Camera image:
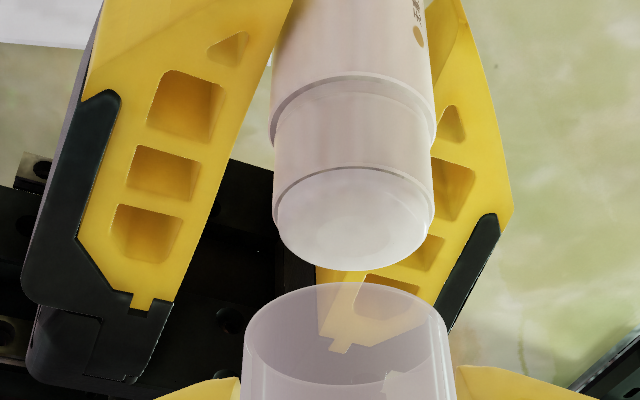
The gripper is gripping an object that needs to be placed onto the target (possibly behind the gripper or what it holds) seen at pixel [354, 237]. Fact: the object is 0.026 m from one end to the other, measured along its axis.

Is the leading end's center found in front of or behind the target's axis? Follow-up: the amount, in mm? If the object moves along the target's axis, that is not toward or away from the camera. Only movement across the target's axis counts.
behind, 1.9 mm
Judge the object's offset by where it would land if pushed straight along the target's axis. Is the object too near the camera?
No
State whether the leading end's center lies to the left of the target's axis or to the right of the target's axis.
left
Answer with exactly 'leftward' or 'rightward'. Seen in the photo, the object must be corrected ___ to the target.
rightward
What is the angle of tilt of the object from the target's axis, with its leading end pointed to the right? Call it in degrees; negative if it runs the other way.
-0.4
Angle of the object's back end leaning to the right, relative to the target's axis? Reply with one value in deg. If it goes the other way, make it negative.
0.4
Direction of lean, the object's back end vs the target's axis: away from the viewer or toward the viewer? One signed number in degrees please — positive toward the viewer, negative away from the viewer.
4.5
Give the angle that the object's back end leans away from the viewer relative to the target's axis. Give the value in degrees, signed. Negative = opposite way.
-4.5
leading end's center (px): [345, 339]
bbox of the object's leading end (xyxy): [244, 279, 446, 387]
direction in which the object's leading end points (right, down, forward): [-0.01, -0.75, 0.66]
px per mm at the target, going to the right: 7.4
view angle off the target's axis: 55.7 deg
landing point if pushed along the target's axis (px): [342, 245]
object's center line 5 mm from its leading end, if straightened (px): [346, 376]
